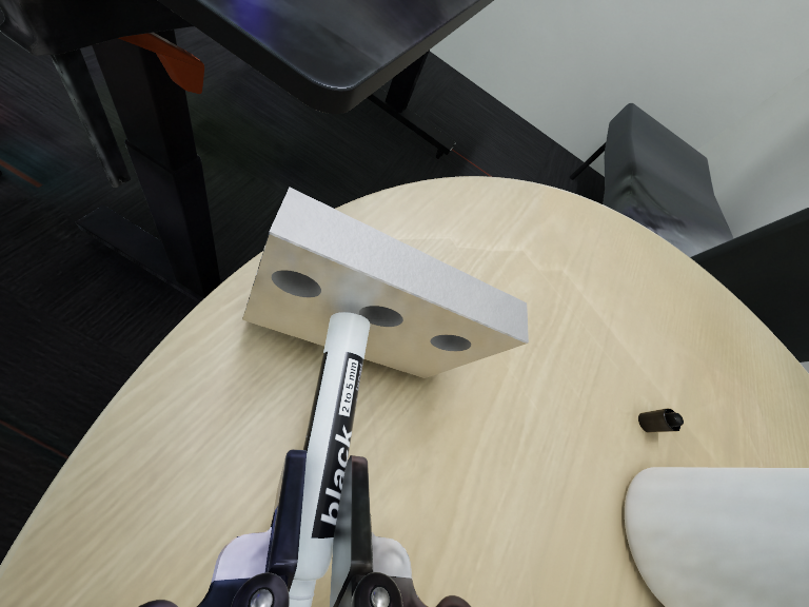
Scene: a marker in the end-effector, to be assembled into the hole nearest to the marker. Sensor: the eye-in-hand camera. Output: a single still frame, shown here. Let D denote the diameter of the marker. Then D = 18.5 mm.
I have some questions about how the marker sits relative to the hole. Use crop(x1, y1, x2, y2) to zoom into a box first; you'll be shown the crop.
crop(200, 260, 460, 520)
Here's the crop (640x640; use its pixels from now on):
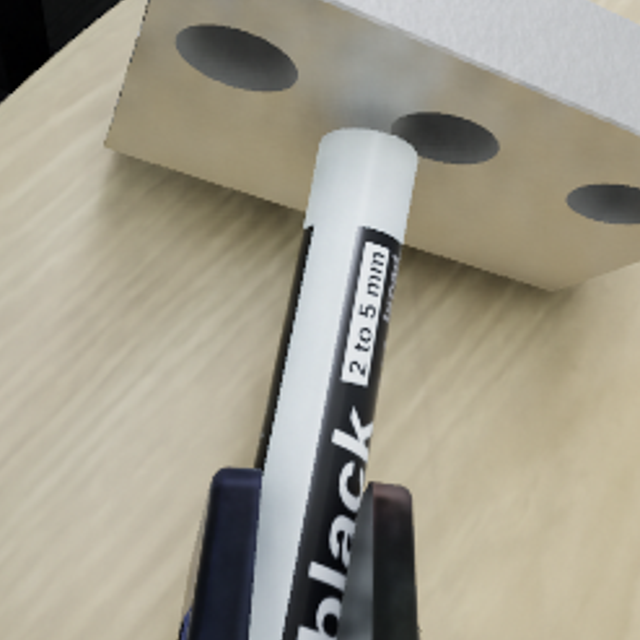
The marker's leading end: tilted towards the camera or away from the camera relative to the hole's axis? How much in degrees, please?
0°
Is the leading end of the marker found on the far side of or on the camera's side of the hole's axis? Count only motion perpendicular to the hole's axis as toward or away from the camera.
Far side
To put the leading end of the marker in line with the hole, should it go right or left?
Right
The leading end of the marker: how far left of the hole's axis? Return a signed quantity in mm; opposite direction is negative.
13.3
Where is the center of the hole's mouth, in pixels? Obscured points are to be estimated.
(444, 139)
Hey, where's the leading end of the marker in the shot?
(369, 149)
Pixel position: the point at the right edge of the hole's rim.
(498, 151)
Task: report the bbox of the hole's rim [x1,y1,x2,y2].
[390, 112, 499, 164]
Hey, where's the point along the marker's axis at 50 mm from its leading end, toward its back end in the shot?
(316, 434)
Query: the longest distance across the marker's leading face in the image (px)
99 px
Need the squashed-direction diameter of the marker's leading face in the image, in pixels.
40 px
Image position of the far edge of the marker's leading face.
(367, 168)
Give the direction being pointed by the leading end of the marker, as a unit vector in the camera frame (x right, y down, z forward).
[0.09, -0.88, 0.47]
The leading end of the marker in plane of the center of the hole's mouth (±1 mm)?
No
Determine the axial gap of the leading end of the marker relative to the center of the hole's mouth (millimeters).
3.7 mm
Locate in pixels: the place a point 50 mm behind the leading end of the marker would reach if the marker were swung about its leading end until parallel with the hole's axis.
(298, 431)
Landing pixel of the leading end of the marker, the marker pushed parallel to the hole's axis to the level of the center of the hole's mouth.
(374, 132)
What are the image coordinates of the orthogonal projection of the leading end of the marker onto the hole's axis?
(441, 157)
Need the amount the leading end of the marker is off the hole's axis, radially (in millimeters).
13.8 mm
